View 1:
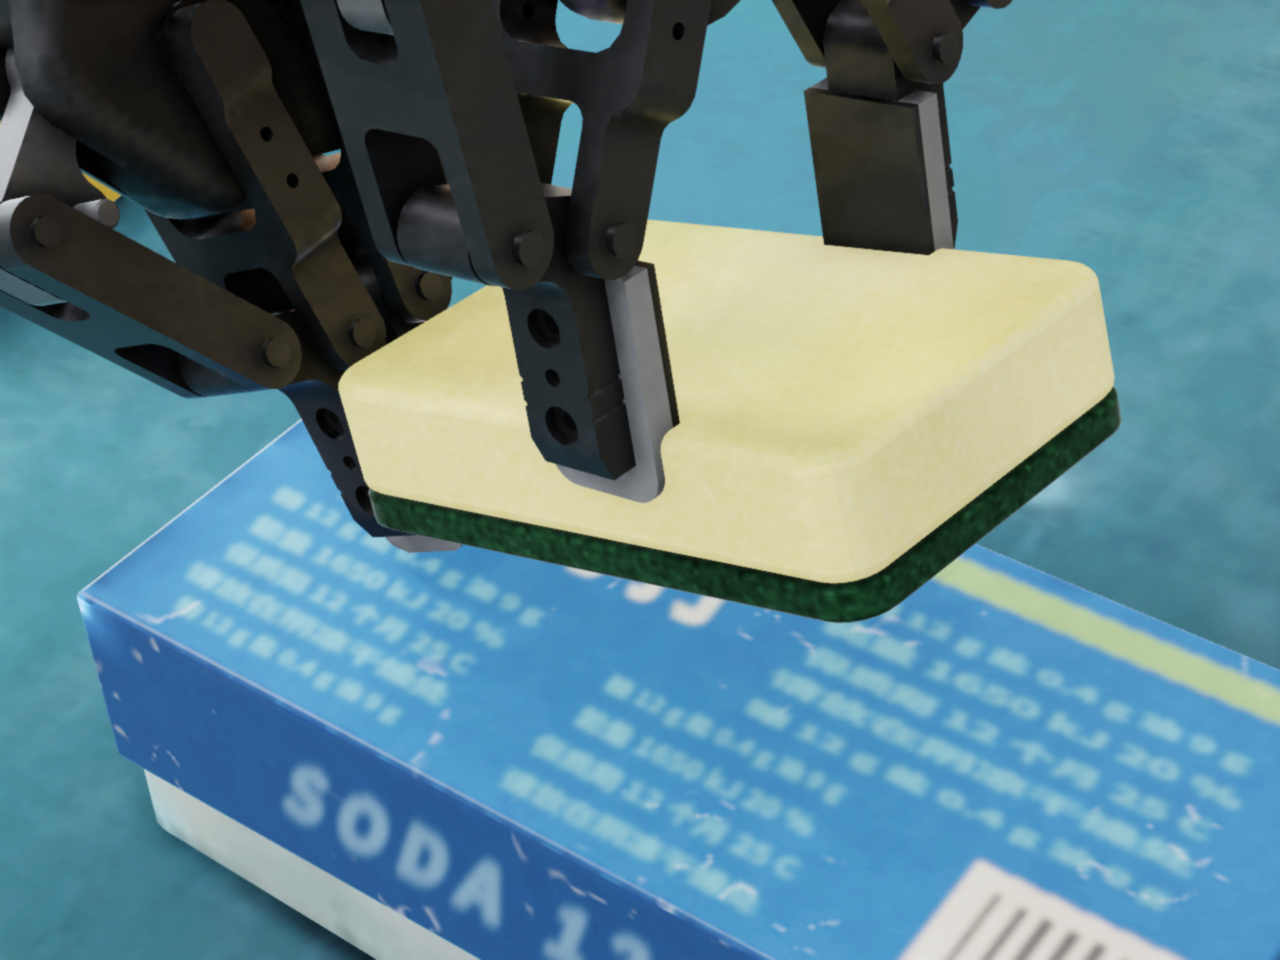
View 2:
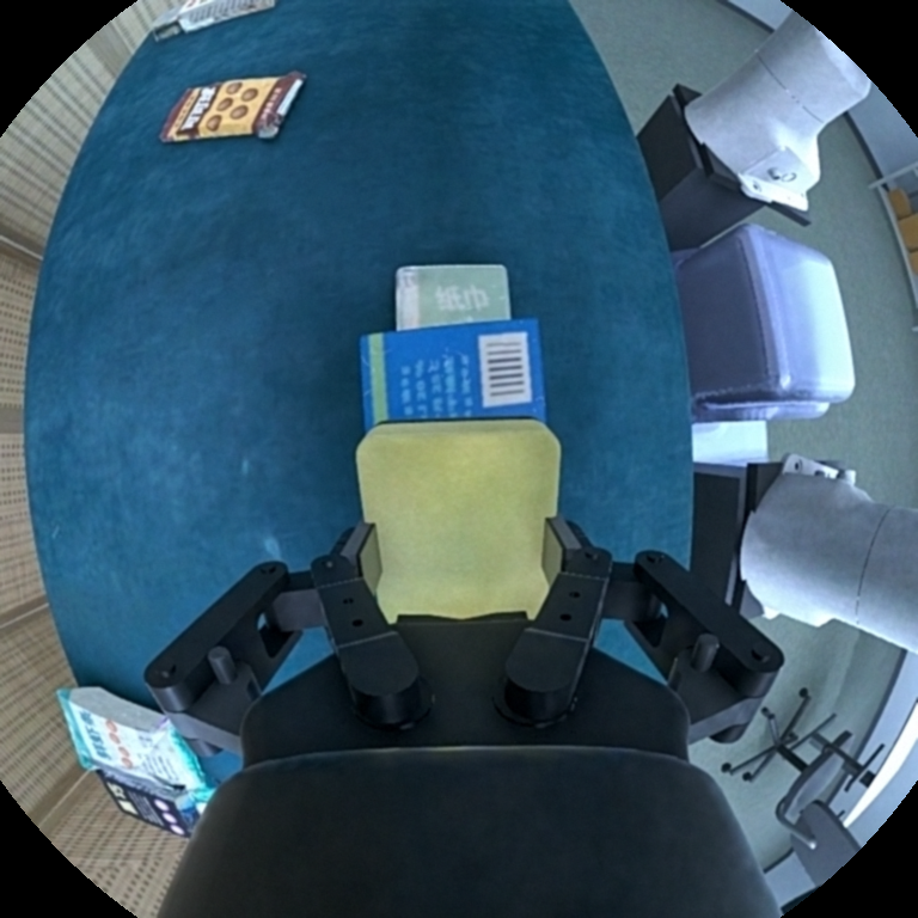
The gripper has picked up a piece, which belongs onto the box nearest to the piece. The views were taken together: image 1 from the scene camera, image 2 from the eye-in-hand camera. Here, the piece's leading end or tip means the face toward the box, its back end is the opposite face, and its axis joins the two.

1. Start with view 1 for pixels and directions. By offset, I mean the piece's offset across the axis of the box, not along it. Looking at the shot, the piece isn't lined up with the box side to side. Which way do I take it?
Left
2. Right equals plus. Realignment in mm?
-4 mm
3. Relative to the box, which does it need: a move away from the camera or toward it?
toward
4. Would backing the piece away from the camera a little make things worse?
Yes
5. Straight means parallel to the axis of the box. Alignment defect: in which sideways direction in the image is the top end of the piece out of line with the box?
Left
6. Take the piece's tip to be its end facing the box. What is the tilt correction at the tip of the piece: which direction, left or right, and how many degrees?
Left, 8.2°
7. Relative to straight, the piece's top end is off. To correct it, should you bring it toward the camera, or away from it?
toward
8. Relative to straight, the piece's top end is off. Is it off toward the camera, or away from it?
away
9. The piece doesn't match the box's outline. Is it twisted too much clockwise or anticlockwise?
clockwise
